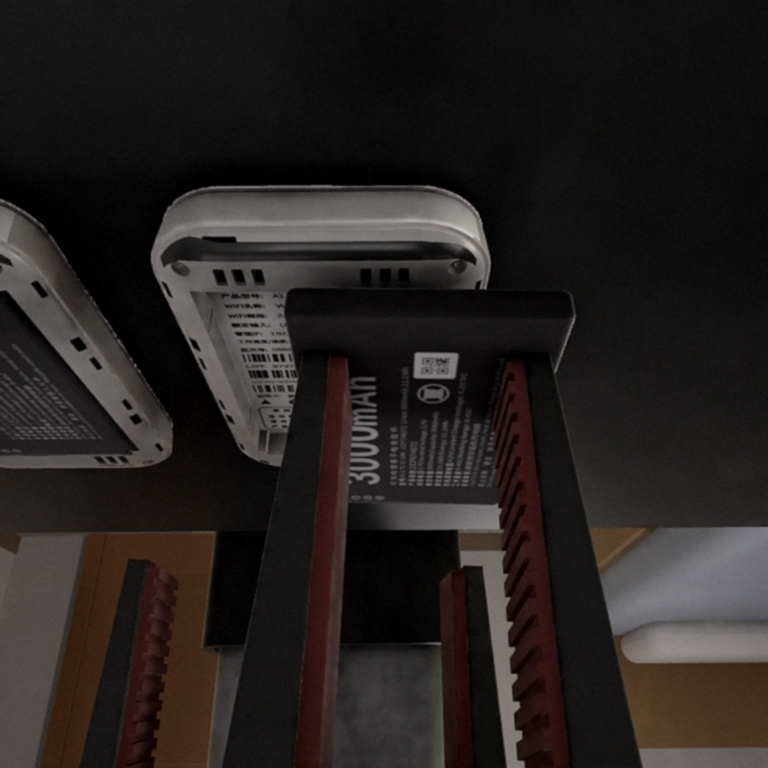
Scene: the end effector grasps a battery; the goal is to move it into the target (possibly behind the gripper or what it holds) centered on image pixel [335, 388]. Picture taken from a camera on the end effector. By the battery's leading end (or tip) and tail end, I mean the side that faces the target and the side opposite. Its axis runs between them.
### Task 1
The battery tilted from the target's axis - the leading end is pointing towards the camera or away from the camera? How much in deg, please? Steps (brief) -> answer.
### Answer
Leading end at [420, 405]
10 mm back along its center line: [420, 445]
If it were straight, that would be at [421, 447]
The difference has a component of 1.7 px towards the camera
At about 1.91 px/mm, that's 1.7 / 1.91 = 0.9 mm
Its tail end leans asin(0.9 / 10) = 5° that way, so its leading end points away from the camera
So: 5° away
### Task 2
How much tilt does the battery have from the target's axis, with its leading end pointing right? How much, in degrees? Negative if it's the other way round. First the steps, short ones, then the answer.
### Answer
Leading end at [420, 405]
10 mm back along its center line: [420, 445]
If it were straight, that would be at [421, 447]
The difference has a component of 1.5 px left
At about 4.75 px/mm, that's 1.5 / 4.75 = 0.3 mm
Its tail end leans asin(0.3 / 10) = 2° that way, so its leading end points right
So: 2
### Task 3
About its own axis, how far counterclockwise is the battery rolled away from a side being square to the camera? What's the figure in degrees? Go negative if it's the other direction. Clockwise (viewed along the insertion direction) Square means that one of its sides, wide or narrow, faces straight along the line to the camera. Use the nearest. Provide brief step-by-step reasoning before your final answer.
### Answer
Across its leading end, its midline runs from [309, 403] to [532, 407]
Square to the camera, that would run from [309, 406] to [533, 404]
So it's rolled about 2° clockwise
So: -2
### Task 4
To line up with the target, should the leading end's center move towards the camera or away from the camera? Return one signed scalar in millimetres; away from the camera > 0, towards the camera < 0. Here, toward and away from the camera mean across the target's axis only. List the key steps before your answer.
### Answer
Leading end at [420, 405], target at [335, 388]
Gap along the axis ≈ 9.7 mm
Pushed straight in, it lands at [418, 366]
Its miss has a component of 21.2 px towards the camera
Scale that way ≈ 2.11 px/mm
Offset = 21.2 / 2.11 = 10.0 mm
So: 10.0
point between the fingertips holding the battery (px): [424, 398]
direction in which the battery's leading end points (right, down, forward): [0.02, -0.83, 0.56]
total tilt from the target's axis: 5°
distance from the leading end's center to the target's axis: 21.8 mm
